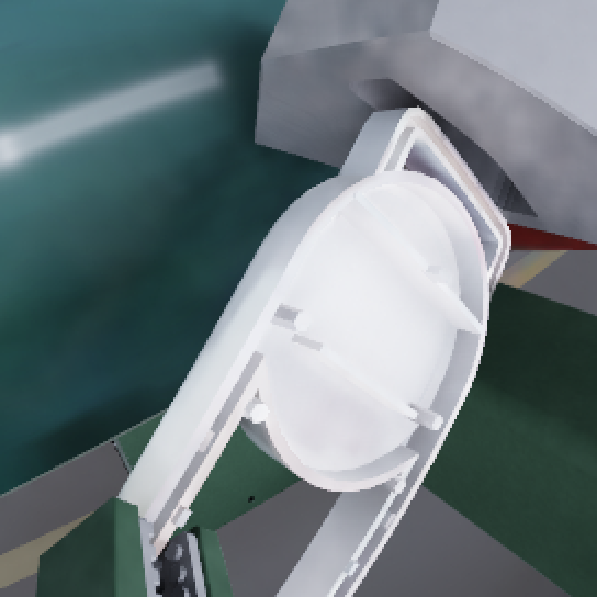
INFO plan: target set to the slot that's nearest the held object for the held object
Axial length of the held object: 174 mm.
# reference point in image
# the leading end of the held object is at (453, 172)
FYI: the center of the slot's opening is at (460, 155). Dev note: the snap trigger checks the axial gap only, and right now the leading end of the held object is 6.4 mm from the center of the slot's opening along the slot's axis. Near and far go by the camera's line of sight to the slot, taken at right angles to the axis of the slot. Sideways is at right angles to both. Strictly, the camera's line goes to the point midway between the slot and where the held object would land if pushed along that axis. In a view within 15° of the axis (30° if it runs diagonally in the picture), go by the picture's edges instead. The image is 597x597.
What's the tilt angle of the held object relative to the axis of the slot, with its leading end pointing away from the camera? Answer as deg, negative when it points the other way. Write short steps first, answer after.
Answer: If it were straight, the held object would be seen about 73° from end-on
It's seen about 60° from end-on
Its tail end leans 73 - 60 = 13° toward the camera, so its leading end points away from the camera
Answer: 13

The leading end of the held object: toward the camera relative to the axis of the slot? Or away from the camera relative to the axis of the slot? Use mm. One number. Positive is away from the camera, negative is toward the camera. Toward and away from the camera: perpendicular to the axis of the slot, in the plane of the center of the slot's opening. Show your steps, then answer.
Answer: Leading end at (453, 172), slot at (460, 155)
Gap along the axis ≈ 6.4 mm
Pushed straight in, it lands at (462, 146)
Its miss has a component of 8.7 px toward the camera
Scale that way ≈ 1.46 px/mm
Offset = 8.7 / 1.46 = 6.0 mm
Answer: -6.0

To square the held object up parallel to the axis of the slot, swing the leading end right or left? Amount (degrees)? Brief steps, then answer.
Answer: Leading end at (453, 172)
50 mm back along its center line: (356, 378)
If it were straight, that would be at (366, 384)
The difference has a component of 11.4 px left
At about 4.77 px/mm, that's 11.4 / 4.77 = 2.4 mm
Its tail end leans asin(2.4 / 50) = 3° that way, so its leading end points right
Answer: Left, 3 deg

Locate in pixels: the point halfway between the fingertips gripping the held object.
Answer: (127, 564)

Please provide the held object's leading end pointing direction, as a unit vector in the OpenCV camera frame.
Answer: [0.49, -0.87, 0.03]

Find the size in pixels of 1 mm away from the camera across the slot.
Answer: 1.4

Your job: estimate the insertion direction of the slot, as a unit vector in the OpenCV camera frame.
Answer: [0.38, -0.91, -0.15]

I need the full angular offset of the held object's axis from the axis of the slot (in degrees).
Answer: 13 deg
